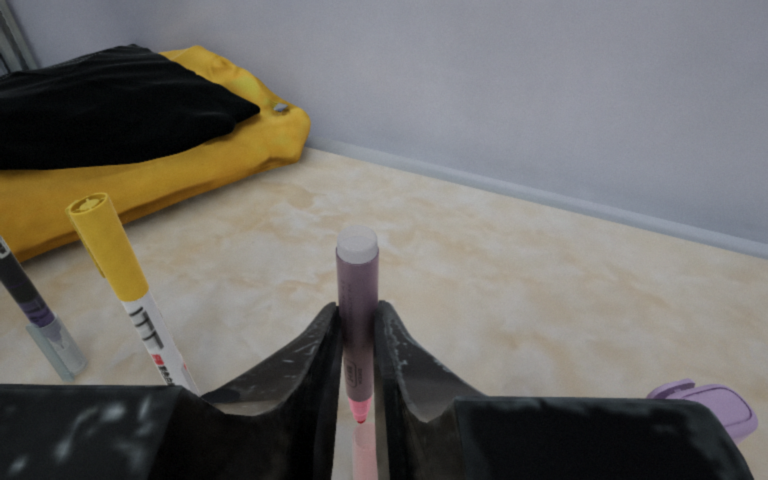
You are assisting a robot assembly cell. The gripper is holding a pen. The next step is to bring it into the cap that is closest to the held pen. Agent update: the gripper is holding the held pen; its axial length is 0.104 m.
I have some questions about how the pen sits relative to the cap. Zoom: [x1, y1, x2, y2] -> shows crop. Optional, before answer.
[300, 370, 400, 470]
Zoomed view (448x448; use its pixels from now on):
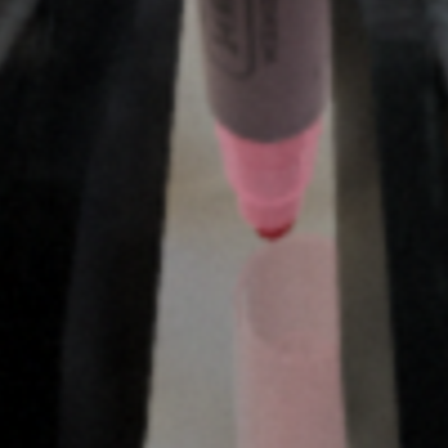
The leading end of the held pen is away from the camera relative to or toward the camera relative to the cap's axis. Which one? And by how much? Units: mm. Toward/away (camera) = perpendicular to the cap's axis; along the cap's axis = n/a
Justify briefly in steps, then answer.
Lower end at (270, 229), cap at (301, 295)
Gap along the axis ≈ 1.7 mm
Pushed straight in, it lands at (270, 238)
Its miss has a component of 57.9 px away from the camera
Scale that way ≈ 10.34 px/mm
Offset = 57.9 / 10.34 = 5.6 mm
Answer: Away, 5.6 mm
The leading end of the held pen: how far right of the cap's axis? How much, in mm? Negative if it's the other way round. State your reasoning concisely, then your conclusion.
Lower end at (270, 229), cap at (301, 295)
Gap along the axis ≈ 1.7 mm
Pushed straight in, it lands at (270, 238)
Its miss has a component of 30.1 px left
Scale that way ≈ 10.55 px/mm
Offset = 30.1 / 10.55 = 2.9 mm
Answer: -2.9
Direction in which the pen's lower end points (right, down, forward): [-0.03, 0.75, 0.66]
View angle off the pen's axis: 26°
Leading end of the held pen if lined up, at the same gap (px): (301, 287)
